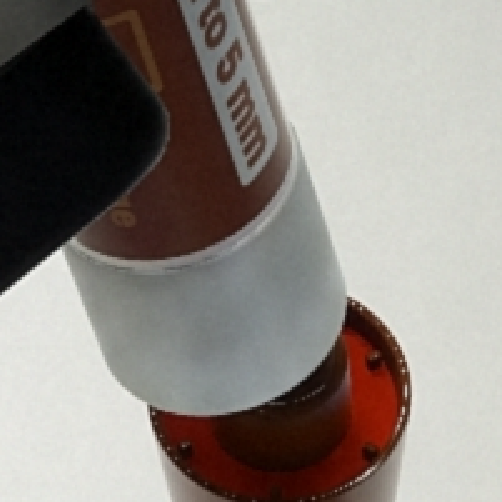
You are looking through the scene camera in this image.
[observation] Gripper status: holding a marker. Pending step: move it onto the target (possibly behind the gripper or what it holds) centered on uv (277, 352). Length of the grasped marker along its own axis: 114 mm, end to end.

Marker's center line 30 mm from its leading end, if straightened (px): (209, 81)
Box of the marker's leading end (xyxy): [101, 221, 348, 417]
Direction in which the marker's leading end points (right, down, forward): [0.25, 0.63, 0.74]
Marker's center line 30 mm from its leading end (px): (122, 35)
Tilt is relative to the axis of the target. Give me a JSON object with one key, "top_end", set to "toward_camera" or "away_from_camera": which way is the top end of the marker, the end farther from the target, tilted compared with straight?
{"top_end": "away_from_camera"}
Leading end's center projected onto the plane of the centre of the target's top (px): (226, 361)
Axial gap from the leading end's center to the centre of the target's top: 6 mm
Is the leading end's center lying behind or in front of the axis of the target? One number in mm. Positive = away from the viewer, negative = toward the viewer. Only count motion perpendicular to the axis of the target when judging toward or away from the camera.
-1
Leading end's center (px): (224, 318)
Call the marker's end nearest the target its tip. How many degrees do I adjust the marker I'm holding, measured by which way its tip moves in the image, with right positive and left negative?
-11°
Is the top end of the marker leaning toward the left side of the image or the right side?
Left side
